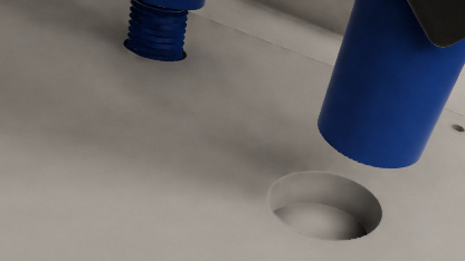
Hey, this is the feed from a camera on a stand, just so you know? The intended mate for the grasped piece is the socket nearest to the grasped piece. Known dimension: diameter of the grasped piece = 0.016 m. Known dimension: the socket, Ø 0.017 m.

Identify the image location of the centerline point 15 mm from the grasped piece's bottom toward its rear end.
(404, 55)

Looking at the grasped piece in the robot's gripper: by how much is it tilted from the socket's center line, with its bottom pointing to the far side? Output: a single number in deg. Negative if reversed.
3.4

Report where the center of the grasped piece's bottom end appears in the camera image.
(372, 137)

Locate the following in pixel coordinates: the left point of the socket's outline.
(271, 187)

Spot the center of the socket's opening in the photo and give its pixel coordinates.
(328, 202)

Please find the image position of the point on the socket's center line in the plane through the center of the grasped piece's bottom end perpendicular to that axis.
(352, 134)

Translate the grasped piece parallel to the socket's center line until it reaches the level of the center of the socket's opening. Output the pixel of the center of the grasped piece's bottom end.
(347, 203)

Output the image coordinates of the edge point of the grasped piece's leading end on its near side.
(362, 166)

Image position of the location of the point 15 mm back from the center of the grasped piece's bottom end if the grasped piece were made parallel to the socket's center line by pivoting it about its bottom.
(403, 52)

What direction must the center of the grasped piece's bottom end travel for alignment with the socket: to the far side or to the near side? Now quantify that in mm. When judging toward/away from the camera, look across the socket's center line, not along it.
1.2 mm to the near side

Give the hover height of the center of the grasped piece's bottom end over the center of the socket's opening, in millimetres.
13.8
